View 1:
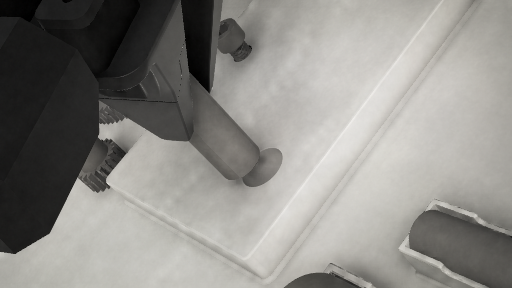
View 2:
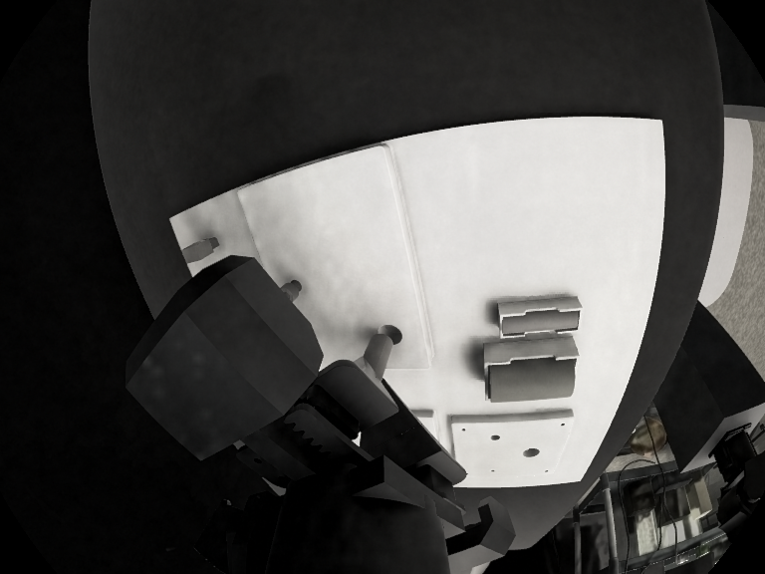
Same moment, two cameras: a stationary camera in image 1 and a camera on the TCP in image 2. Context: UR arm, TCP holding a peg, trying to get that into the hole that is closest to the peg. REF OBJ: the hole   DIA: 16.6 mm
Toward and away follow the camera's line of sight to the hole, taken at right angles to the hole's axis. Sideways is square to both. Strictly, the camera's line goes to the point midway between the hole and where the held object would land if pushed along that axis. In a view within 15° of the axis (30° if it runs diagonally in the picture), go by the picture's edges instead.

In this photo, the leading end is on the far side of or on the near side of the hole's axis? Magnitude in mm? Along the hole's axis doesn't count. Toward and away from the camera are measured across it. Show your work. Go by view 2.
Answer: View 2: leading end at (381, 342), hole at (389, 335)
View 1: leading end at (241, 162), hole at (261, 166)
Let g be the gap along the axis, d the offset away from view 2's camera, and s the offset to the right in view 2
s ≈ -3.2 mm
In view 2 it looks 6.7 mm out along the axis: 0.65 g + 0.76 d + 0.01 s = 6.7
In view 1 it looks -4.1 mm across the axis (right is positive): -0.96 d - 0.27 s = -4.1
Solving: g = 4.3 mm, d = 5.2 mm
=> 5.2 mm to the far side
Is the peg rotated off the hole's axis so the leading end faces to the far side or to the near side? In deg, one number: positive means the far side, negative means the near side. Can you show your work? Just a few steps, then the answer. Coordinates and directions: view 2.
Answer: If it were straight, the peg would be seen about 42° from end-on
It's seen about 42° from end-on
Its back end leans 42 - 42 = 0°
=> 0
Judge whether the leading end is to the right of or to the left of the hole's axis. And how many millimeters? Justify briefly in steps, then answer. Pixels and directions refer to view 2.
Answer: Leading end at (381, 342), hole at (389, 335)
Gap along the axis ≈ 4.3 mm
Pushed straight in, it lands at (383, 338)
Its miss has a component of 4.7 px left
Scale that way ≈ 1.47 px/mm
Offset = 4.7 / 1.47 = 3.2 mm
=> 3.2 mm left
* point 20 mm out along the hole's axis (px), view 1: (228, 131)
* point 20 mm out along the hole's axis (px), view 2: (382, 354)
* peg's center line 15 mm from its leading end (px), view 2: (376, 356)
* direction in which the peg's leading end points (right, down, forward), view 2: [0.24, -0.48, 0.85]
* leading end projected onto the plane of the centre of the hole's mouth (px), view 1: (248, 169)
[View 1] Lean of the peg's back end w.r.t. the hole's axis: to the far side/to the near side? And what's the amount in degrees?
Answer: 2° to the near side
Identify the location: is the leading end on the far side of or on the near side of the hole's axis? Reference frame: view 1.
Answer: far side
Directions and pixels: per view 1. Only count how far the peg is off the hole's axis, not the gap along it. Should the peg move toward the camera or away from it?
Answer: toward
